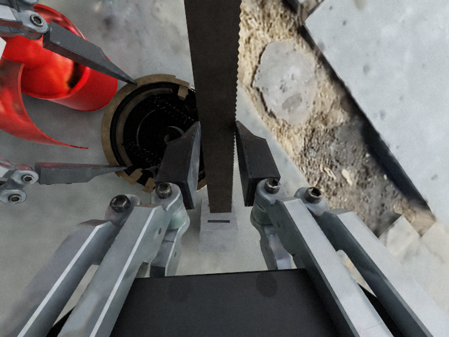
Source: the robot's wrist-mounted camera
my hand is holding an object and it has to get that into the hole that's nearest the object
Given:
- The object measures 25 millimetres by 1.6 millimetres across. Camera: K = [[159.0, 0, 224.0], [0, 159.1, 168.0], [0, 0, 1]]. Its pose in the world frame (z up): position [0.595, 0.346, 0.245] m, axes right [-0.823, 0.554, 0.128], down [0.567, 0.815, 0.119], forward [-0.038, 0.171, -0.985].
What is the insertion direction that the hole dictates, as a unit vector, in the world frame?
[0.56, 0.72, -0.41]
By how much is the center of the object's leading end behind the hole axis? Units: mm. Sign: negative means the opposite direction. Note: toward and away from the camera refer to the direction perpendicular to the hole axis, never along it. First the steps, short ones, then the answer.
Leading end at [220, 212], hole at [218, 221]
Gap along the axis ≈ 18.7 mm
Pushed straight in, it lands at [219, 223]
Its miss has a component of 1.7 px toward the viewer
Scale that way ≈ 0.65 px/mm
Offset = 1.7 / 0.65 = 2.6 mm
Answer: -2.6
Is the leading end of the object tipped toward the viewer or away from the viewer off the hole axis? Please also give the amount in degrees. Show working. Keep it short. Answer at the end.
Leading end at [220, 212]
50 mm back along its center line: [219, 184]
If it were straight, that would be at [226, 176]
The difference has a component of 6.7 px toward the viewer
At about 0.59 px/mm, that's 6.7 / 0.59 = 11.4 mm
Its rear end leans asin(11.4 / 50) = 13° that way, so its leading end points away from the viewer
Answer: 13 degrees away
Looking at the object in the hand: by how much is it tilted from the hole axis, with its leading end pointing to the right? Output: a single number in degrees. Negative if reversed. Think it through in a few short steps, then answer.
Leading end at [220, 212]
50 mm back along its center line: [219, 184]
If it were straight, that would be at [226, 176]
The difference has a component of 5.1 px to the left
At about 1.02 px/mm, that's 5.1 / 1.02 = 5.0 mm
Its rear end leans asin(5.0 / 50) = 6° that way, so its leading end points to the right
Answer: 6
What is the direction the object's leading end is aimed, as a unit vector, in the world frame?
[0.38, 0.71, -0.59]
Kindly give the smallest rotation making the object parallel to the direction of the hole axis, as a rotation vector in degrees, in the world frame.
[7, -10, -7]
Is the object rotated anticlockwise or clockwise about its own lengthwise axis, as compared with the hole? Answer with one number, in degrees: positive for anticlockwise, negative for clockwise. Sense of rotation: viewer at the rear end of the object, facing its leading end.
-2
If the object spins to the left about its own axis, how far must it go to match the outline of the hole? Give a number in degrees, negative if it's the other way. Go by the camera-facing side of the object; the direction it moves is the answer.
-2
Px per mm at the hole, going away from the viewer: 0.6
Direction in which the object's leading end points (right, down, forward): [0.00, 0.73, 0.69]
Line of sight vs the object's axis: 31 degrees
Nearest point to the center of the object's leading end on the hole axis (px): [220, 210]
